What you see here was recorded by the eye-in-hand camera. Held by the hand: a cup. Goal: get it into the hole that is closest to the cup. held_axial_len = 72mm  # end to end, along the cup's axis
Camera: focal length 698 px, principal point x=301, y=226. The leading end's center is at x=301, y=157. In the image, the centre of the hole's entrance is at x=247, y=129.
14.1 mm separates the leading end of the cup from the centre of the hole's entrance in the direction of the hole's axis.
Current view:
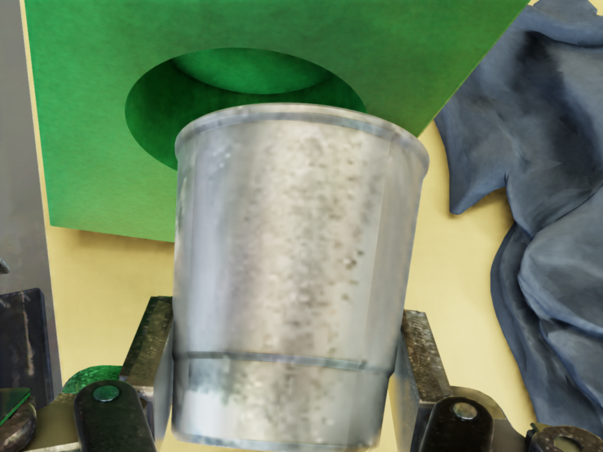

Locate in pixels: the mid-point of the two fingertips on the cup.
x=285, y=327

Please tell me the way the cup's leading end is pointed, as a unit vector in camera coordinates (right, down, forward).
[0.07, -0.96, 0.26]

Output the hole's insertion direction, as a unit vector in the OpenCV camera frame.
[0.03, -0.91, 0.42]

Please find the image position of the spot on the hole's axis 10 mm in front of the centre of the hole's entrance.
x=245, y=160

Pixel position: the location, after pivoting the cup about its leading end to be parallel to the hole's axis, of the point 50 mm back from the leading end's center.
x=294, y=347

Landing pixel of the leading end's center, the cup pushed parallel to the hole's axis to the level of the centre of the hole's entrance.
x=303, y=112

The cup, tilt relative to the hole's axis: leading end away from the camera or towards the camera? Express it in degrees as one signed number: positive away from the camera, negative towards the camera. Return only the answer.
-10

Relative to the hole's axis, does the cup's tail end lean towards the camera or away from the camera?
Away

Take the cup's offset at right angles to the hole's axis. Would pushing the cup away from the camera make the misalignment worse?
No

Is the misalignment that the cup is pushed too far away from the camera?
No
